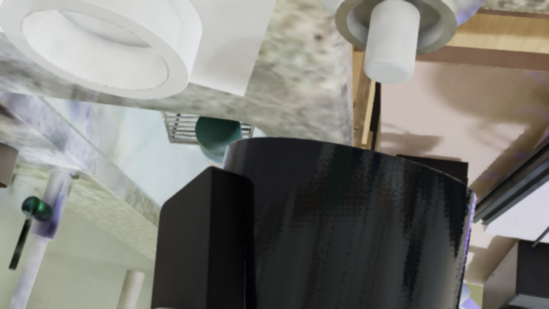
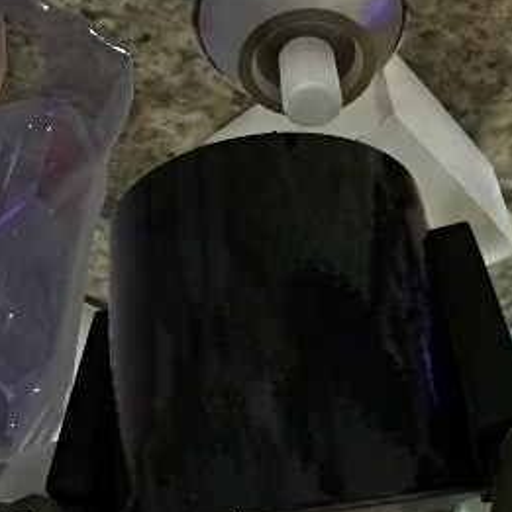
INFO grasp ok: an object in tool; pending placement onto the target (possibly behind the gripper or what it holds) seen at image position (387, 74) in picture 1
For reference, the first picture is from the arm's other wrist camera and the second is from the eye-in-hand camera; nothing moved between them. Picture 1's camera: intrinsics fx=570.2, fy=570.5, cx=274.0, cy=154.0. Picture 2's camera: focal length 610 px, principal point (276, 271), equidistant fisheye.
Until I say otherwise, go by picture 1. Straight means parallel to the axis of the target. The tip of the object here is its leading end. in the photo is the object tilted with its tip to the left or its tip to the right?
right
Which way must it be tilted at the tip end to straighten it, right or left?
left
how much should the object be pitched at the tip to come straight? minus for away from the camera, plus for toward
-8°
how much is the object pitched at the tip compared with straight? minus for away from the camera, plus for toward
+8°
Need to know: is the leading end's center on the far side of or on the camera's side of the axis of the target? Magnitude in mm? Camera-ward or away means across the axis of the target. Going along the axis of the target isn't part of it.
8 mm to the camera's side
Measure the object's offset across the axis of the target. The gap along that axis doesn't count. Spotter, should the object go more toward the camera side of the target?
No
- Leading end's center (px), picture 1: (346, 177)
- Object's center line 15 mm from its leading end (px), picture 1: (332, 247)
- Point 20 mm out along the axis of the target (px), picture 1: (376, 150)
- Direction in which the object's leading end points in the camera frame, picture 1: [0.22, -0.95, 0.22]
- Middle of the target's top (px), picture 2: (312, 109)
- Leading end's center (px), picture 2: (266, 233)
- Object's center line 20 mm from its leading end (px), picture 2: (282, 346)
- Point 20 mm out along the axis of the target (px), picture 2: (321, 183)
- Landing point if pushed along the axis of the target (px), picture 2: (262, 110)
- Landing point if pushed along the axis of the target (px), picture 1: (366, 53)
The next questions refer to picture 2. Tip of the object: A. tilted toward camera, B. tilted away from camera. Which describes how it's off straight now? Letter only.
A
